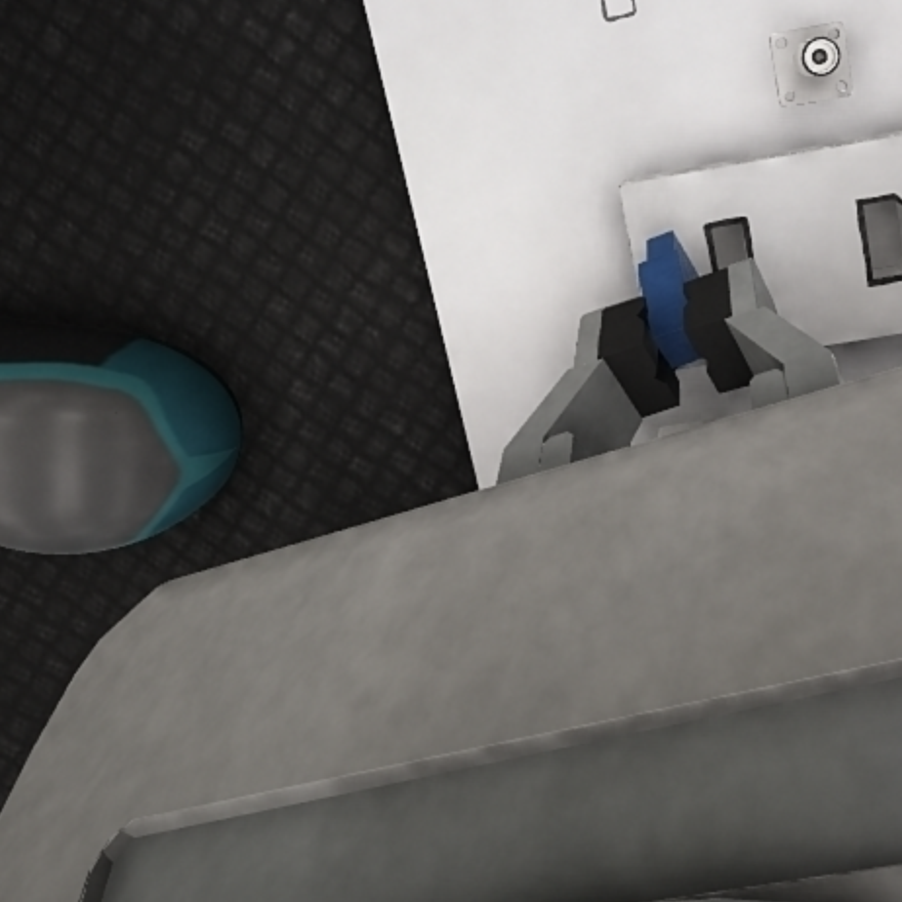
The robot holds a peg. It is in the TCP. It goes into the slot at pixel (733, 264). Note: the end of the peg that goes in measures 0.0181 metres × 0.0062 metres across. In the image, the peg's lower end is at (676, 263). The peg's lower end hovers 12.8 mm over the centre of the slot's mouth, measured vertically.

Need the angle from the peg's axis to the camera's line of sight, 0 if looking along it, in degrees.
40°
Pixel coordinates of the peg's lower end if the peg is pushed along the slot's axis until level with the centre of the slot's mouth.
(677, 251)
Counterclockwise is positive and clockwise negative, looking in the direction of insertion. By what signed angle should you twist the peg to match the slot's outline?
-15°
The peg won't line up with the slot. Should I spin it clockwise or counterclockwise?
Spin it 15° clockwise.
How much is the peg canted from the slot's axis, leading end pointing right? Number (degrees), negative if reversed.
-3
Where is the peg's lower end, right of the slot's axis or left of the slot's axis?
Left
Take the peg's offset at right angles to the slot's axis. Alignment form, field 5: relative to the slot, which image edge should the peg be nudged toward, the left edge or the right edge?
Right edge
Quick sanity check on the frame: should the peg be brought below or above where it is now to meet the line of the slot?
Below
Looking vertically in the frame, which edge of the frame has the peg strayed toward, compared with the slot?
The top edge
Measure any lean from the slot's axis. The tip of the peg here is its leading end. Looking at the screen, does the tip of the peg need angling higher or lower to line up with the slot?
Lower
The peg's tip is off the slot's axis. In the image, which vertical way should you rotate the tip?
Down
